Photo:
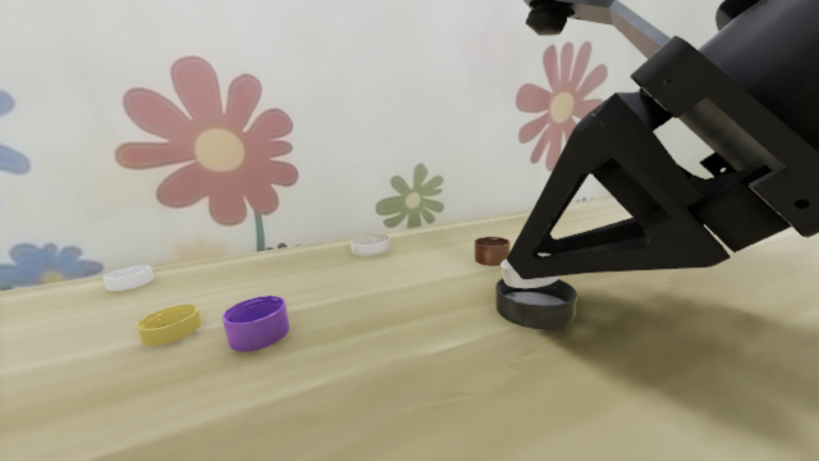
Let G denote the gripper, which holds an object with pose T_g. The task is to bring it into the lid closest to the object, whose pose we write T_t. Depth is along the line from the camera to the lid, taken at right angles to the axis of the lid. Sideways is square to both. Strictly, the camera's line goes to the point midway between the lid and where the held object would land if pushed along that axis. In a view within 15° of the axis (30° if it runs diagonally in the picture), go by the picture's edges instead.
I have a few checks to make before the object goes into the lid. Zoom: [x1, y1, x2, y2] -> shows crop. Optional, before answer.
[440, 200, 590, 350]
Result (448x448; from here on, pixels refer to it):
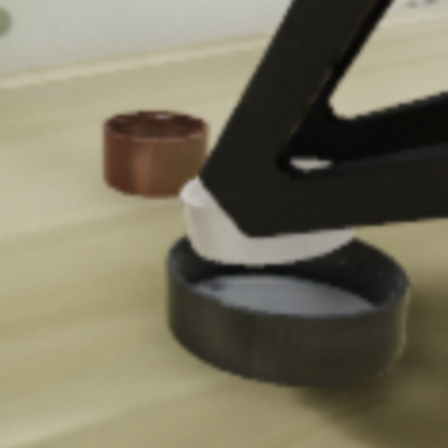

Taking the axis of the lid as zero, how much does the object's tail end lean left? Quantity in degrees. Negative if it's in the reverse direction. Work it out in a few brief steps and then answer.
Lower end at (271, 236)
10 mm back along its center line: (262, 187)
If it were straight, that would be at (273, 187)
The difference has a component of 10.8 px left
At about 5.63 px/mm, that's 10.8 / 5.63 = 1.9 mm
Its tail end leans asin(1.9 / 10) = 11° that way, so its lower end points right
=> +11

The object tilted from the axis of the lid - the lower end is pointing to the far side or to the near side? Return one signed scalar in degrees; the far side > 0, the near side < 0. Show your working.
Lower end at (271, 236)
10 mm back along its center line: (262, 187)
If it were straight, that would be at (273, 187)
The difference has a component of 0.7 px to the far side
At about 1.81 px/mm, that's 0.7 / 1.81 = 0.4 mm
Its tail end leans asin(0.4 / 10) = 2° that way, so its lower end points to the near side
=> -2
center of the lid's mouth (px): (282, 264)
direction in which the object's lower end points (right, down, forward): [0.23, 0.96, 0.14]
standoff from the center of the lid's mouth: 5.4 mm
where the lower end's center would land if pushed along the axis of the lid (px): (270, 262)
